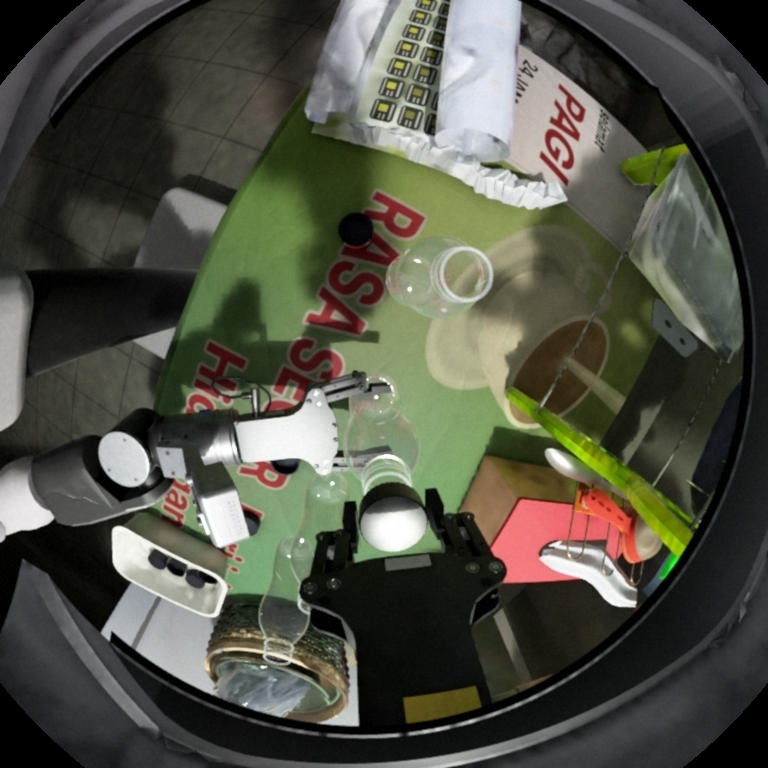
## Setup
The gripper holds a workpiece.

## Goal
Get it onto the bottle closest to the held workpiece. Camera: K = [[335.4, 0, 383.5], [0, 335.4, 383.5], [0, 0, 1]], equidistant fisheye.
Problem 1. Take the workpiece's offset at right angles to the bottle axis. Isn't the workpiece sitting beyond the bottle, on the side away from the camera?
No

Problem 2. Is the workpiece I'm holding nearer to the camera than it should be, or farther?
It's nearer than it should be.

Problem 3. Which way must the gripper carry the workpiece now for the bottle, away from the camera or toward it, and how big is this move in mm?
Away from the camera, 2 mm.

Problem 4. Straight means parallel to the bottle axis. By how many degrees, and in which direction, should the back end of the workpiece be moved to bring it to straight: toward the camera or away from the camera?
8.4°, away from the camera
